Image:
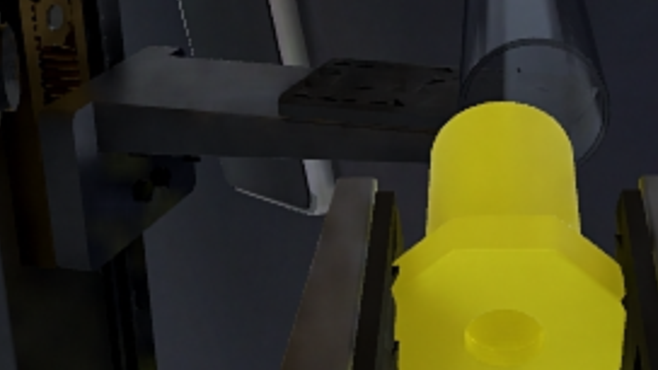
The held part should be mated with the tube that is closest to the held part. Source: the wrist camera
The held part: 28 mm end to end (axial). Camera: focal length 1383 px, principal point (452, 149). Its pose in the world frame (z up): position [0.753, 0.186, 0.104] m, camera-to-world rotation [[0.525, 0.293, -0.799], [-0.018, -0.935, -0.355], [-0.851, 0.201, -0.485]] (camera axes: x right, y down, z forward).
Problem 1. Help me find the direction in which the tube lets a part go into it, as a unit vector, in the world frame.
[-0.84, 0.00, -0.55]
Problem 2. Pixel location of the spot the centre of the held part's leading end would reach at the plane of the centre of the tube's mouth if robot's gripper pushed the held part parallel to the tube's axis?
(500, 113)
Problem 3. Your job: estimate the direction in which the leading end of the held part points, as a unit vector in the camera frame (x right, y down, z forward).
[0.02, -0.62, 0.78]
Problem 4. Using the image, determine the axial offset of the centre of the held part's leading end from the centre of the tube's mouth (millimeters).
14.7
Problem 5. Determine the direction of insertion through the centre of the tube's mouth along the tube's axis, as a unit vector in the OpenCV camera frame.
[0.02, -0.36, 0.93]
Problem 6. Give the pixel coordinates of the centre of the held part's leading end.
(501, 156)
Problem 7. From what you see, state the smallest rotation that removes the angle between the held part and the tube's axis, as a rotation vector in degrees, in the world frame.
[-10, 0, 15]
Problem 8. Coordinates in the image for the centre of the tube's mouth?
(534, 112)
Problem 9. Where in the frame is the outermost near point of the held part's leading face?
(497, 99)
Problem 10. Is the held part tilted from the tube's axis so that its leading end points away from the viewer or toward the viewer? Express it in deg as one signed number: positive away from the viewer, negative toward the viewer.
-17
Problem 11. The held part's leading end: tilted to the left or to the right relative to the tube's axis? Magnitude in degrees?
1° right
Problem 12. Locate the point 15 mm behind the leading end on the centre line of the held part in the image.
(503, 246)
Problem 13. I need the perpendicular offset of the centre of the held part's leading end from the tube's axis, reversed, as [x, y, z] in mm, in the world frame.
[2.2, 0.1, -3.4]
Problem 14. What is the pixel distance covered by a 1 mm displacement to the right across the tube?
8.1
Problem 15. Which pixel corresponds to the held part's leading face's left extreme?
(431, 160)
